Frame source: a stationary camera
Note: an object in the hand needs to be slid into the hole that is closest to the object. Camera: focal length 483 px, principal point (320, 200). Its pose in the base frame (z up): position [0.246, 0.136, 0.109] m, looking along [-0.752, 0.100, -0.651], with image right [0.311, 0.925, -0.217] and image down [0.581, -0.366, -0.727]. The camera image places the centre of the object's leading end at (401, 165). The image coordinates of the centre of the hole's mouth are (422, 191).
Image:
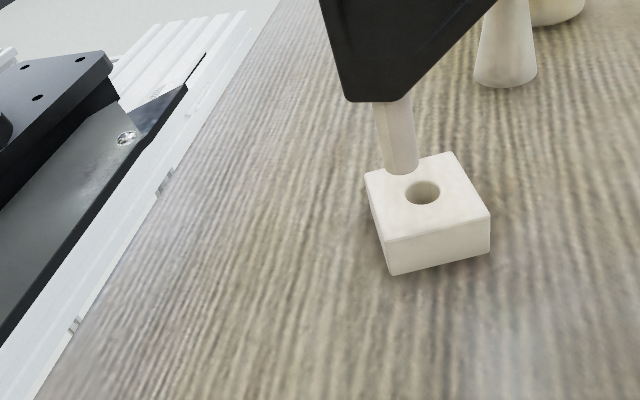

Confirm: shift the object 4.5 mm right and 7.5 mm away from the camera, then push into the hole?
Yes. It's already straight, so go ahead.
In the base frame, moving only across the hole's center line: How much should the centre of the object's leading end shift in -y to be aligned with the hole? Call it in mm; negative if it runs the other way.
-7.0
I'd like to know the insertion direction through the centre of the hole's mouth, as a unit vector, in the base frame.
[0.00, 0.00, -1.00]
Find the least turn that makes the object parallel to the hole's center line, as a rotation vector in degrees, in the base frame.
[0, 2, 0]
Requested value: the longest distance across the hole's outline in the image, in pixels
35 px
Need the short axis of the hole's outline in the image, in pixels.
23 px
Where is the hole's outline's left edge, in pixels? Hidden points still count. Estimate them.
(404, 193)
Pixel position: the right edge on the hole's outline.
(440, 189)
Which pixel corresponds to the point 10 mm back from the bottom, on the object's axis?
(396, 132)
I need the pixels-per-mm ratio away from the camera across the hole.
2.4
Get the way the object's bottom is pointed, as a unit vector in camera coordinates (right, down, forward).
[0.23, 0.74, 0.63]
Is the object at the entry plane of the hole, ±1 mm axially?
no
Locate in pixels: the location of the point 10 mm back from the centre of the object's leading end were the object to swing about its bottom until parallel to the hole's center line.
(397, 133)
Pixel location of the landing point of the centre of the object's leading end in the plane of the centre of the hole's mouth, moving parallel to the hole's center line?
(408, 211)
